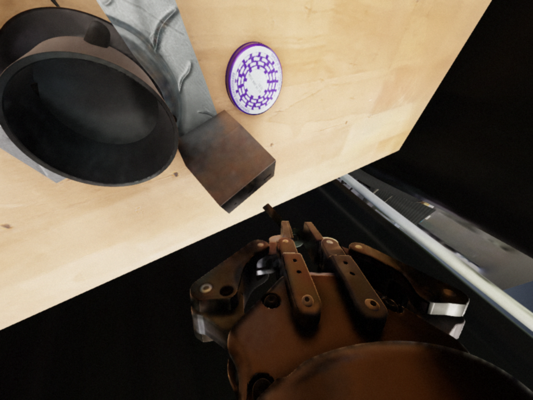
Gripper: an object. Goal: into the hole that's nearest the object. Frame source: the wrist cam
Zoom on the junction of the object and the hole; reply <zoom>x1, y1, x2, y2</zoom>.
<zoom>210, 140, 310, 240</zoom>
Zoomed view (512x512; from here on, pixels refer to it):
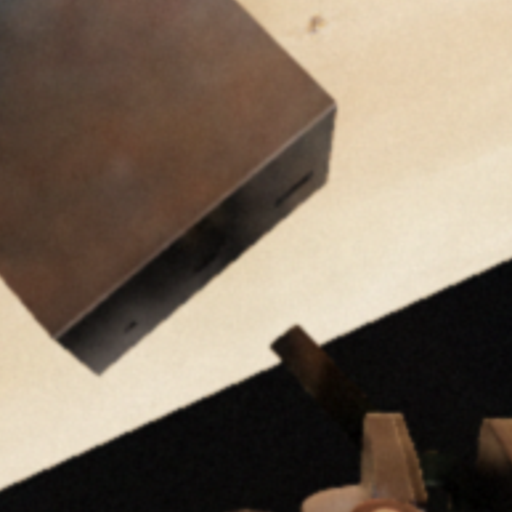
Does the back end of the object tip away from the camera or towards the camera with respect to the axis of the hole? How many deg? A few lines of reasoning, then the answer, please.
If it were straight, the object would be seen about 81° from end-on
It's seen about 77° from end-on
Its back end leans 81 - 77 = 4° towards the camera, so its leading end points away from the camera
Answer: towards, 4°
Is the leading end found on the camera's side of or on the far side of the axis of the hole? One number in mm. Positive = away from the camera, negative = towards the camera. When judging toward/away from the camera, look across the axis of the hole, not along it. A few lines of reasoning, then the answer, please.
Leading end at (282, 333), hole at (213, 256)
Gap along the axis ≈ 19.9 mm
Pushed straight in, it lands at (218, 263)
Its miss has a component of 8.7 px away from the camera
Scale that way ≈ 1.3 px/mm
Offset = 8.7 / 1.3 = 6.7 mm
Answer: 6.7
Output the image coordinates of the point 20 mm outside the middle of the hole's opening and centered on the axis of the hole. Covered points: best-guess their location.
(279, 329)
